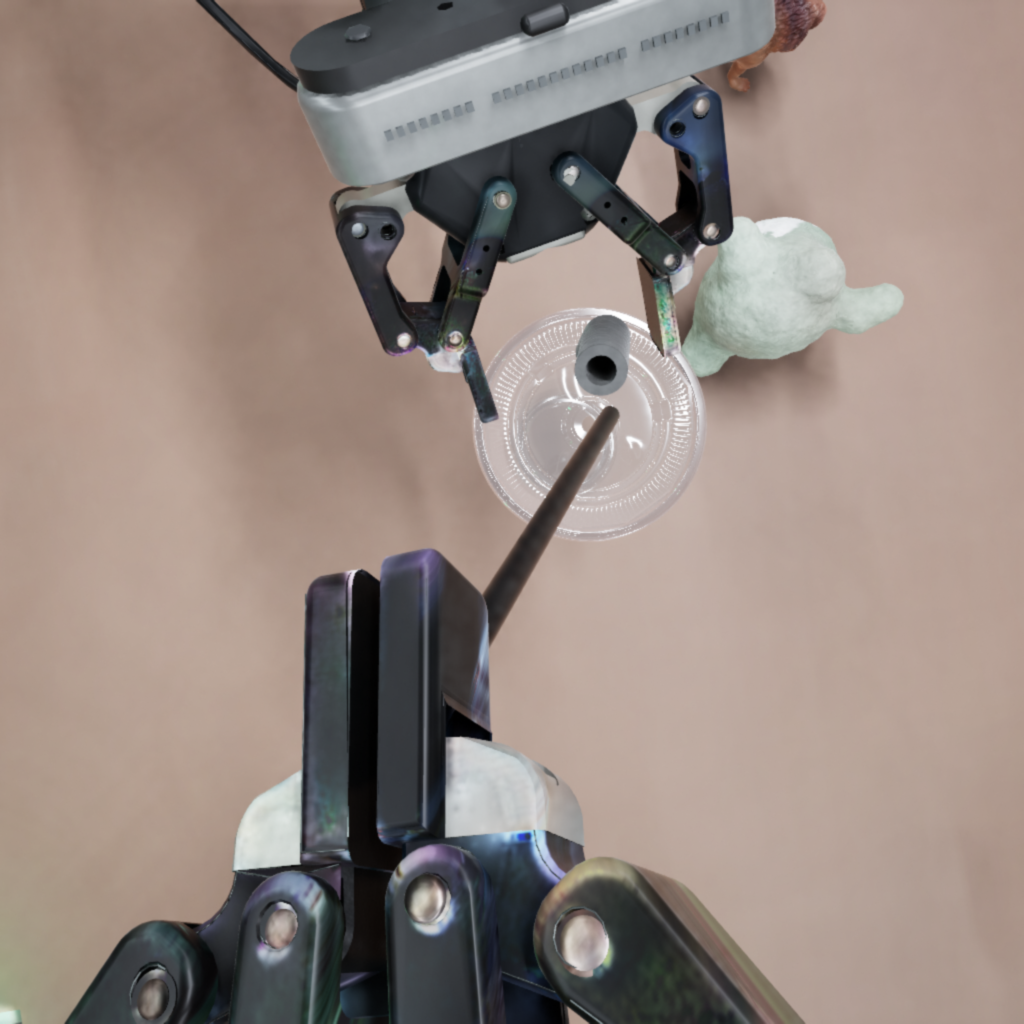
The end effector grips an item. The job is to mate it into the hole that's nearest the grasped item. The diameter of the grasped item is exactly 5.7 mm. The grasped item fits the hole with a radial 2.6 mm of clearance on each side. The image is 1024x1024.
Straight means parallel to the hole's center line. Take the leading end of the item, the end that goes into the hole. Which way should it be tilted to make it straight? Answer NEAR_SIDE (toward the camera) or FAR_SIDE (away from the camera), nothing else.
NEAR_SIDE
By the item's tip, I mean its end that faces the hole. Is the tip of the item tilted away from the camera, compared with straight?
Yes
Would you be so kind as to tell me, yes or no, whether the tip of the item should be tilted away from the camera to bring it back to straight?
No
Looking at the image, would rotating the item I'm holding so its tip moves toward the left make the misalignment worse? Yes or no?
No
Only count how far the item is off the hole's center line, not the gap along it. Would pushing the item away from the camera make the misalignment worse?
No
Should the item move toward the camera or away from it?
away
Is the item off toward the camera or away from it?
toward
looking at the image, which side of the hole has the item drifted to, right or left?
right
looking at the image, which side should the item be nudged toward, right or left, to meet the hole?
left
